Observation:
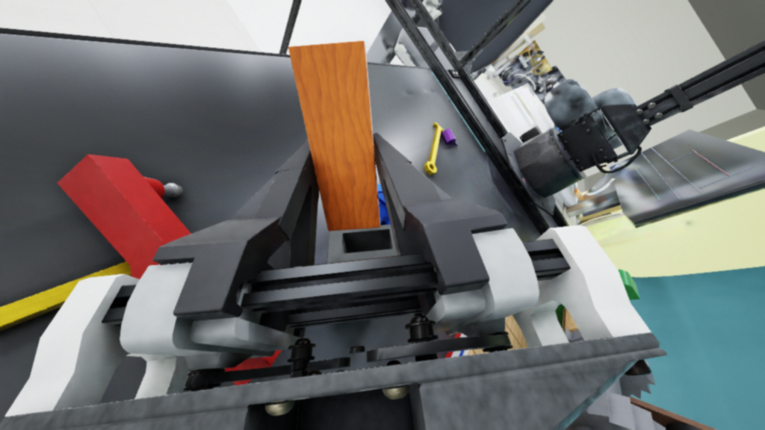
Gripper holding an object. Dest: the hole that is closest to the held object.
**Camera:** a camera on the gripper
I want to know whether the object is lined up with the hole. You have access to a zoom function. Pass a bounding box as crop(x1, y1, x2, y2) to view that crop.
crop(180, 0, 560, 380)
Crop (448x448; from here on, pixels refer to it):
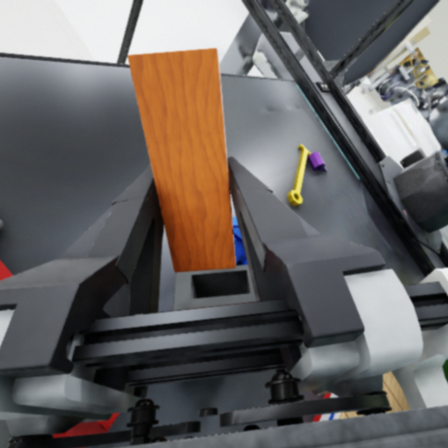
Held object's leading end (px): [206, 266]
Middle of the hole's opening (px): [219, 283]
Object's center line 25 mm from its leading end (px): [199, 218]
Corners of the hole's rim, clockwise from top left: [191, 275], [246, 270], [250, 293], [190, 299]
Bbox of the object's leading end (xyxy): [174, 259, 235, 273]
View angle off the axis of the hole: 37.3°
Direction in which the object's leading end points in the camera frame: [0.07, 0.90, 0.42]
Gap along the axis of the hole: 26.1 mm
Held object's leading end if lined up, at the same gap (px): [215, 253]
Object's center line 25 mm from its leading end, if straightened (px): [199, 228]
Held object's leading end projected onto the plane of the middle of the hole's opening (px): [211, 295]
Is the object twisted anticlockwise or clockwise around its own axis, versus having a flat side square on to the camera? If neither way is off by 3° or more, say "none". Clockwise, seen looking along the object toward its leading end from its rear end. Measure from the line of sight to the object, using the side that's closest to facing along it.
Clockwise
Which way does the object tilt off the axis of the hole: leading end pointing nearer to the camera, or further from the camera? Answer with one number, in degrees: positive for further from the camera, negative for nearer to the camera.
-21.3
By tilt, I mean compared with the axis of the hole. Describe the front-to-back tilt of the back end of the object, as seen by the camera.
Leaning away from the camera
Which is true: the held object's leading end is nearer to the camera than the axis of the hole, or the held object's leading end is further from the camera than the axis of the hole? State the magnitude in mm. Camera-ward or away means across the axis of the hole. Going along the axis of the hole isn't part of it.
7.6 mm nearer
